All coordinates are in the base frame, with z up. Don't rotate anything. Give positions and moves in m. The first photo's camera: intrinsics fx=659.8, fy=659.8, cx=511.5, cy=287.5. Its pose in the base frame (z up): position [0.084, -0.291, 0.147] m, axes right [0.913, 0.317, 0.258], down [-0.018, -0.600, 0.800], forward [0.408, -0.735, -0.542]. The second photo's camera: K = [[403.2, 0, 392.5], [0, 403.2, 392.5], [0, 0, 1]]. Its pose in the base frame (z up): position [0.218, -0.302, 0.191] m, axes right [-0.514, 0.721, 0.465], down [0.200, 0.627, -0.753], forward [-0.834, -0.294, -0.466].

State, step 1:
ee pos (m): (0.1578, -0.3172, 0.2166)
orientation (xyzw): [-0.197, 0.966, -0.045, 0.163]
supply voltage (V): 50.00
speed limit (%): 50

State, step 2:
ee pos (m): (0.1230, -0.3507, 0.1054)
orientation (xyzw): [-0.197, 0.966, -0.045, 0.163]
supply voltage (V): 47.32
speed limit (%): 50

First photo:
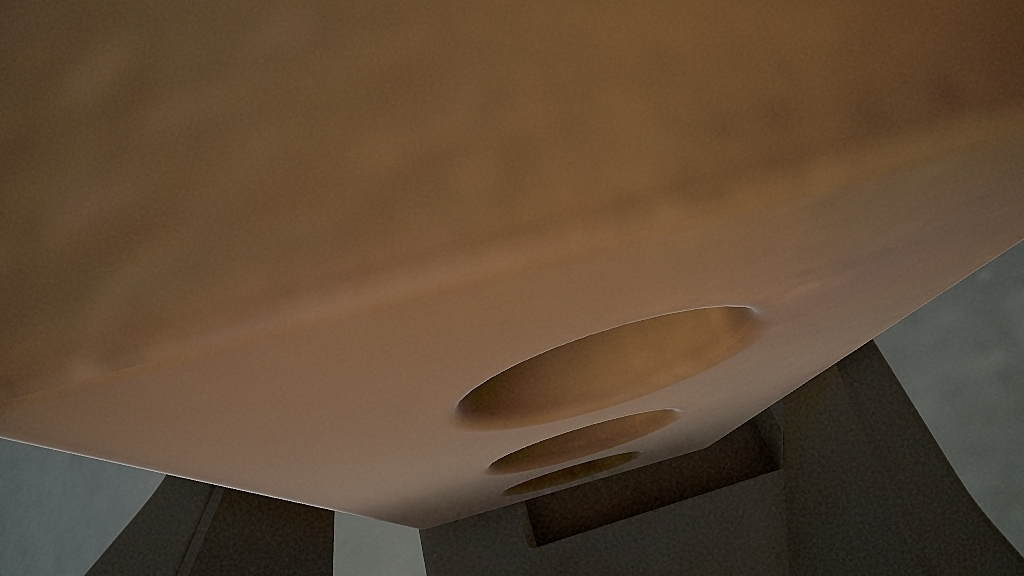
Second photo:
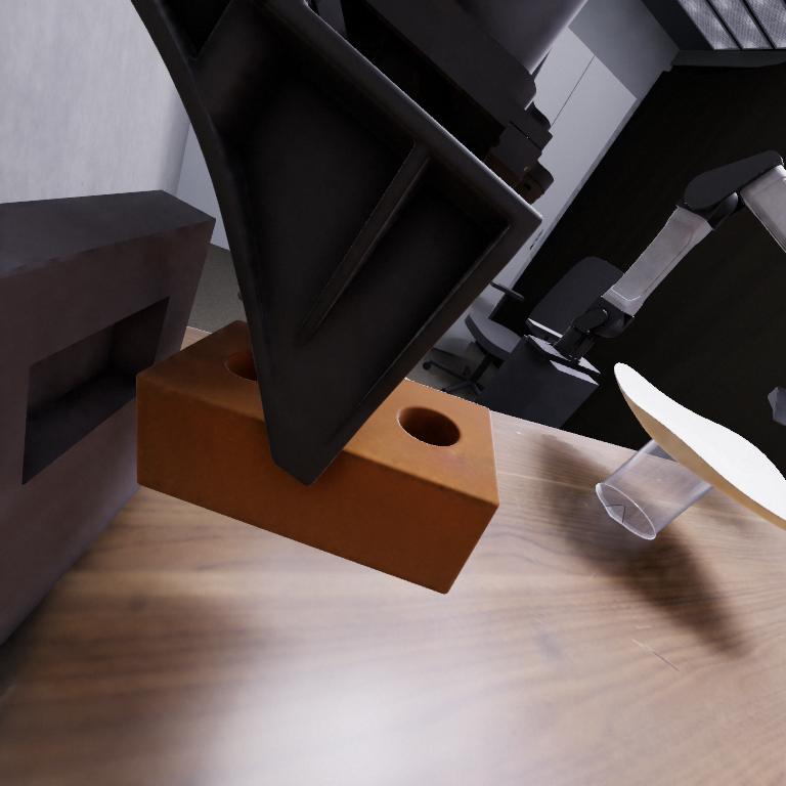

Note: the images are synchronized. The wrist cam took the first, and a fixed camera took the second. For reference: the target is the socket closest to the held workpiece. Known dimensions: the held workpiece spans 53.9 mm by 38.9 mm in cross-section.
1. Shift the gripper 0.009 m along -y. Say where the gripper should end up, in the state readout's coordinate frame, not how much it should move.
(0.1230, -0.3597, 0.1054)
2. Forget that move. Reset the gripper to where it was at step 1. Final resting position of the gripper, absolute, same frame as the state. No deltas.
(0.1578, -0.3172, 0.2166)
